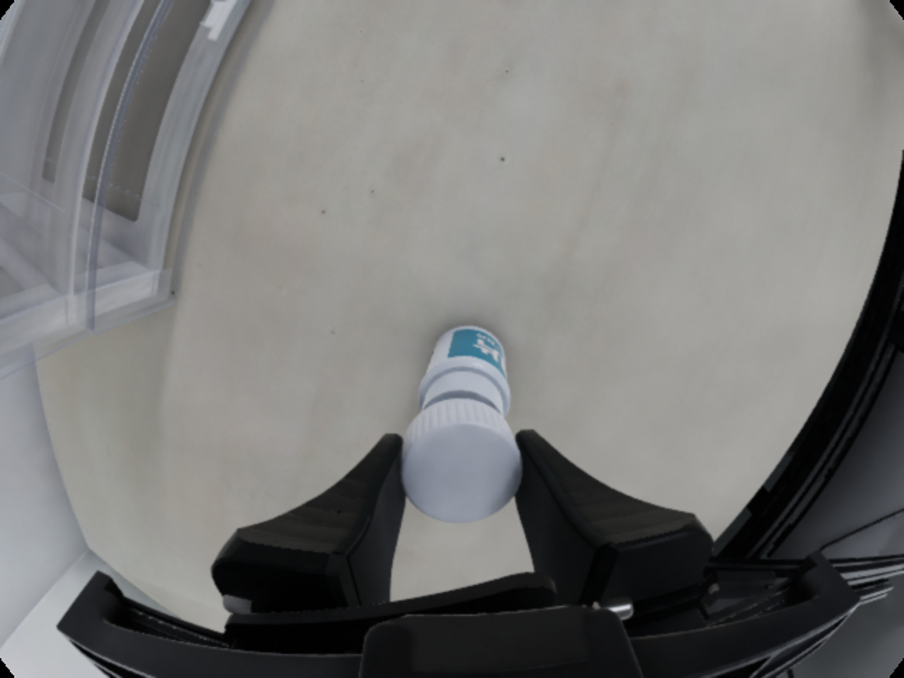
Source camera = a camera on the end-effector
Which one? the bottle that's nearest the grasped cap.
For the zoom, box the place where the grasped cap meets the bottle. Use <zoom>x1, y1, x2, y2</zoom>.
<zoom>380, 320, 570, 510</zoom>
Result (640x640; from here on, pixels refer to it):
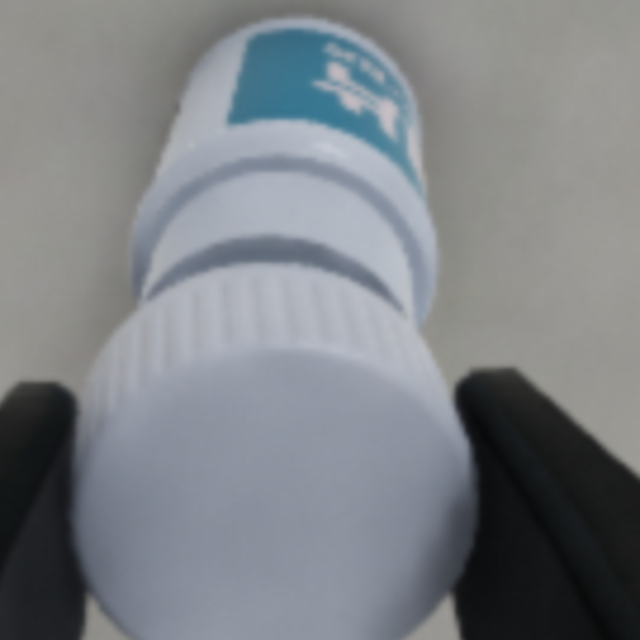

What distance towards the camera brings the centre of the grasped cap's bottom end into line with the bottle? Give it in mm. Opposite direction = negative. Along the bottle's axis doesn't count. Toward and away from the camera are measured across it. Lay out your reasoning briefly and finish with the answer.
Leading end at [263, 431], bottle at [271, 366]
Gap along the axis ≈ 12.8 mm
Pushed straight on, it lands at [271, 363]
Its miss has a component of 3.0 px closer to the camera
Scale that way ≈ 8.03 px/mm
Offset = 3.0 / 8.03 = 0.4 mm
Answer: -0.4

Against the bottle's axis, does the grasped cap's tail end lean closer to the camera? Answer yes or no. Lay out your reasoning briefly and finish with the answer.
Leading end at [263, 431]
10 mm back along its center line: [270, 483]
If it were straight, that would be at [256, 494]
The difference has a component of 11.3 px closer to the camera
At about 8.75 px/mm, that's 11.3 / 8.75 = 1.3 mm
Its tail end leans asin(1.3 / 10) = 7° that way, so its leading end points farther from the camera
Answer: yes

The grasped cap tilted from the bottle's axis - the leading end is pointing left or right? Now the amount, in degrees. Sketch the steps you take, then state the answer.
Leading end at [263, 431]
10 mm back along its center line: [270, 483]
If it were straight, that would be at [256, 494]
The difference has a component of 12.6 px right
At about 11.1 px/mm, that's 12.6 / 11.1 = 1.1 mm
Its tail end leans asin(1.1 / 10) = 6° that way, so its leading end points left
Answer: left, 6°

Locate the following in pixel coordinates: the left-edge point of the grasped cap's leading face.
[78, 418]

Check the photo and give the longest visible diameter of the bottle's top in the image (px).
290 px

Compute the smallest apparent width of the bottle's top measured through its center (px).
246 px

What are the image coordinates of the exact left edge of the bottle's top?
[126, 349]

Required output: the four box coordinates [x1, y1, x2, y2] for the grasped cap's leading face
[80, 260, 445, 582]

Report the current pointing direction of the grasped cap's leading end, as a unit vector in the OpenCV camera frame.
[-0.05, -0.20, 0.98]

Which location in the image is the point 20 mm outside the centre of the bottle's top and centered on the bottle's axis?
[258, 479]

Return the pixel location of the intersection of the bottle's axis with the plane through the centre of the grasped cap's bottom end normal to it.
[264, 435]
